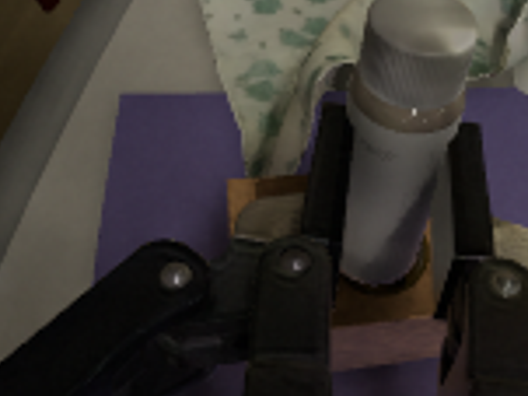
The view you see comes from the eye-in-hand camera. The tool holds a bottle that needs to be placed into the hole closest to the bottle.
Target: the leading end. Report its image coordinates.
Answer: [371, 248]

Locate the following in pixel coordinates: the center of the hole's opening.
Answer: [379, 249]

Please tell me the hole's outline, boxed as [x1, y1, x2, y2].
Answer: [333, 209, 424, 291]

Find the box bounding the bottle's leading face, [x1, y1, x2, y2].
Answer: [327, 213, 415, 286]

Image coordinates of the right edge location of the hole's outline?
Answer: [423, 260]

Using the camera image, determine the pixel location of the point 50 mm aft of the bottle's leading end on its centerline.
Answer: [401, 121]

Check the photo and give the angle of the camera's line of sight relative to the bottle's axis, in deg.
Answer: 33°

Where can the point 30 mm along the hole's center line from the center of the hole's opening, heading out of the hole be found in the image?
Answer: [391, 203]

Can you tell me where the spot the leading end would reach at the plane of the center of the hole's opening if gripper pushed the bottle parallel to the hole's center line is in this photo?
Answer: [365, 274]

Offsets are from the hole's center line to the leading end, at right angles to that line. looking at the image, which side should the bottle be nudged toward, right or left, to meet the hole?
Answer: right

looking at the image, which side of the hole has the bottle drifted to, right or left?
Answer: left

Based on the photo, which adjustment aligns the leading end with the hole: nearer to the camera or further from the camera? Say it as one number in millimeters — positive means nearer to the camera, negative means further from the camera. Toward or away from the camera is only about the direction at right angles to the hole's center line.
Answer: -8.8

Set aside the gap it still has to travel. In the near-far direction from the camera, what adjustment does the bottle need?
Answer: Move it farther from the camera.

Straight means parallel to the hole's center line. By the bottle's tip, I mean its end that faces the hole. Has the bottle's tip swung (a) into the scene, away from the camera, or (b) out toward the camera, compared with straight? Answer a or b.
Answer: b

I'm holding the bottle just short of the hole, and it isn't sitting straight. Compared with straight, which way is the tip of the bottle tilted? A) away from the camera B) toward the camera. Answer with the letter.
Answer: B
